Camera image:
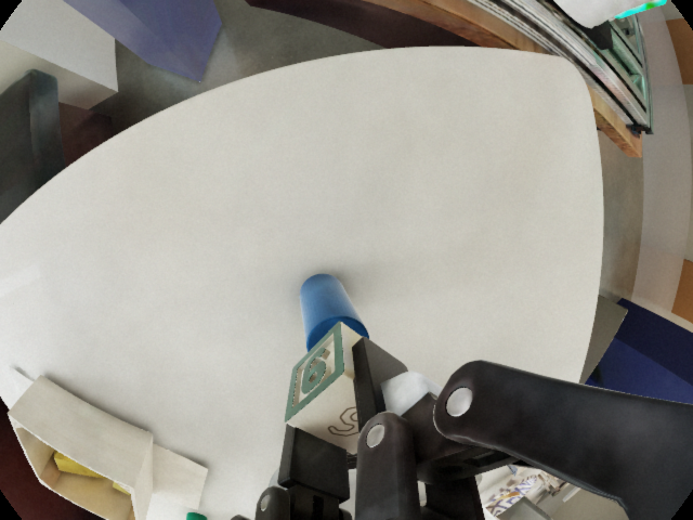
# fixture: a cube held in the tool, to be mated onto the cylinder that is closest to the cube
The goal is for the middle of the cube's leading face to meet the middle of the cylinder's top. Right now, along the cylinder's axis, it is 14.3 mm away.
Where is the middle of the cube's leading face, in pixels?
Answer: [344, 364]
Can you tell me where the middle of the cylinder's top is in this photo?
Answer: [338, 346]
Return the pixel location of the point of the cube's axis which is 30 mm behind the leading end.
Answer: [349, 420]
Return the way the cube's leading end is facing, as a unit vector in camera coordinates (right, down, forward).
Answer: [-0.06, -0.29, 0.95]
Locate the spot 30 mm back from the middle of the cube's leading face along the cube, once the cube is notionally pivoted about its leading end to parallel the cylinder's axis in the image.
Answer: [363, 417]
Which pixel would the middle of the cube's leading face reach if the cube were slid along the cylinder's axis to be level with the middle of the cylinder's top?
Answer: [337, 346]
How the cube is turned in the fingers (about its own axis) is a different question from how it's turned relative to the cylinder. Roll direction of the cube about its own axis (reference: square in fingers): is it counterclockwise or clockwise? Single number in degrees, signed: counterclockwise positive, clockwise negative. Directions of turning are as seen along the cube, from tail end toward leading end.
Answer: -1
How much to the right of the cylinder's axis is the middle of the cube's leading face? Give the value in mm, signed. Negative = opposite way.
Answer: -0.5
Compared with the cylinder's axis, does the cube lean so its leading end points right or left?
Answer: right
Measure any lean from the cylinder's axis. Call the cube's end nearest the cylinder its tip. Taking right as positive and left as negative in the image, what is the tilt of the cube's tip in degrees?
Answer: 8°
